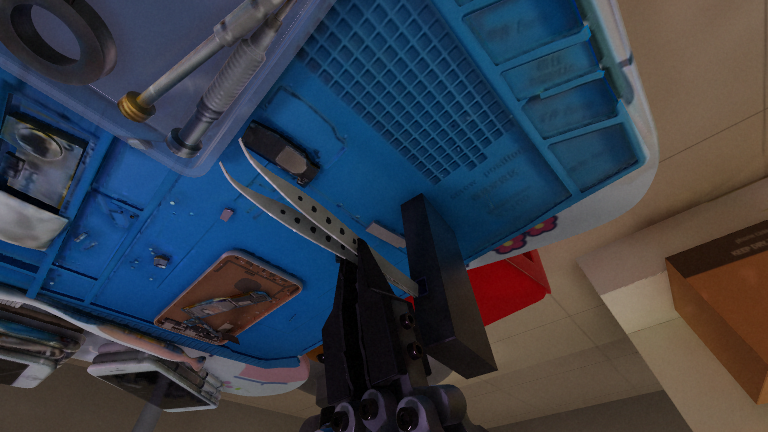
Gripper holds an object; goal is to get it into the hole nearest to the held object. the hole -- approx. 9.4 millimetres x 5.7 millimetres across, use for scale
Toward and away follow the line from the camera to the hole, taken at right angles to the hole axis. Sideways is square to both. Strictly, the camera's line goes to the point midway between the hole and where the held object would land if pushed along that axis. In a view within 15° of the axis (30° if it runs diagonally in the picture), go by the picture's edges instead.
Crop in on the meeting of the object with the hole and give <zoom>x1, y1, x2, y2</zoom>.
<zoom>350, 250, 450, 350</zoom>
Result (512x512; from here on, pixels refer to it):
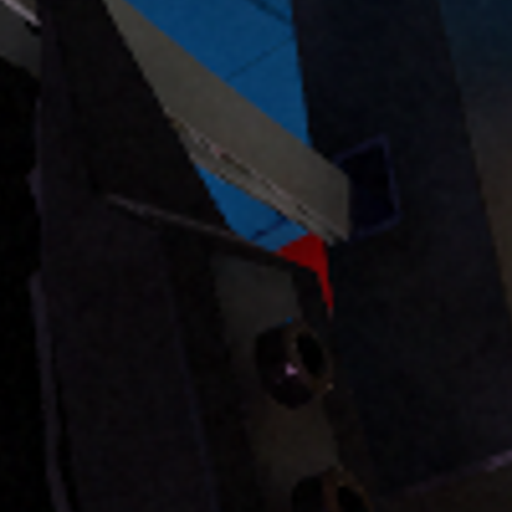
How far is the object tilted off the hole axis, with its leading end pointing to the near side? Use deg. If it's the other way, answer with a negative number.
5
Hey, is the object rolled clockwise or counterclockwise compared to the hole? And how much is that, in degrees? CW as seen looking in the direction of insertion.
7° clockwise
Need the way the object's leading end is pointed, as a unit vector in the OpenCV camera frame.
[0.67, 0.55, 0.50]
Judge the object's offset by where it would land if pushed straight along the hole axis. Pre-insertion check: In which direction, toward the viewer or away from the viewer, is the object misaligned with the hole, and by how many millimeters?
Toward the viewer, 1.9 mm
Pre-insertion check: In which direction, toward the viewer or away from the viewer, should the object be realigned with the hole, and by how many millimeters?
Away from the viewer, 1.9 mm
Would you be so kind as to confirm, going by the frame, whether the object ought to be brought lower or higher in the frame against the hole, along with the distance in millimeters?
Higher, 3.6 mm
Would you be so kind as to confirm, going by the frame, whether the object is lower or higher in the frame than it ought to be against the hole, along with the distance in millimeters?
Lower, 3.6 mm
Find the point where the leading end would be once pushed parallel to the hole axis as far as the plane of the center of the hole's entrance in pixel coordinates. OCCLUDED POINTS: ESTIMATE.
(355, 223)
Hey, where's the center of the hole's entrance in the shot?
(366, 188)
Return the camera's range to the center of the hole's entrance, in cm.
16.9 cm
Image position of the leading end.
(338, 209)
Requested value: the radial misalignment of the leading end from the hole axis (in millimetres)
4.0
